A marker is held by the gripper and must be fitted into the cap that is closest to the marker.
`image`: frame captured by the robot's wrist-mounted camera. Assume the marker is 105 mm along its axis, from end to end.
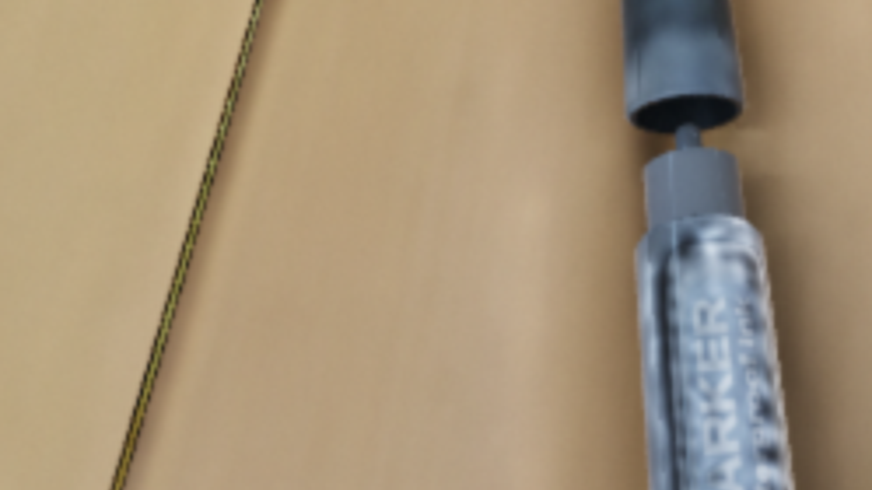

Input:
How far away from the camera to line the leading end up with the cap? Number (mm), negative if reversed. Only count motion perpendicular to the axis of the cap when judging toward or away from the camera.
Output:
0.6

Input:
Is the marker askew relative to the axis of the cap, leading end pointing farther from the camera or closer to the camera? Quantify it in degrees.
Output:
6.4 degrees farther

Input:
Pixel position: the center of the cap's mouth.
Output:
(686,114)

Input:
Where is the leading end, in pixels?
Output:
(687,124)

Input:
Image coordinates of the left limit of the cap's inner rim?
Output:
(634,119)

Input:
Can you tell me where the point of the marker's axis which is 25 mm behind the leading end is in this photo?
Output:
(701,281)

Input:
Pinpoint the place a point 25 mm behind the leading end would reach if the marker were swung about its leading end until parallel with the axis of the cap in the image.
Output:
(702,287)

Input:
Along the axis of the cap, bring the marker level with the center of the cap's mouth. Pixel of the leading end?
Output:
(686,113)
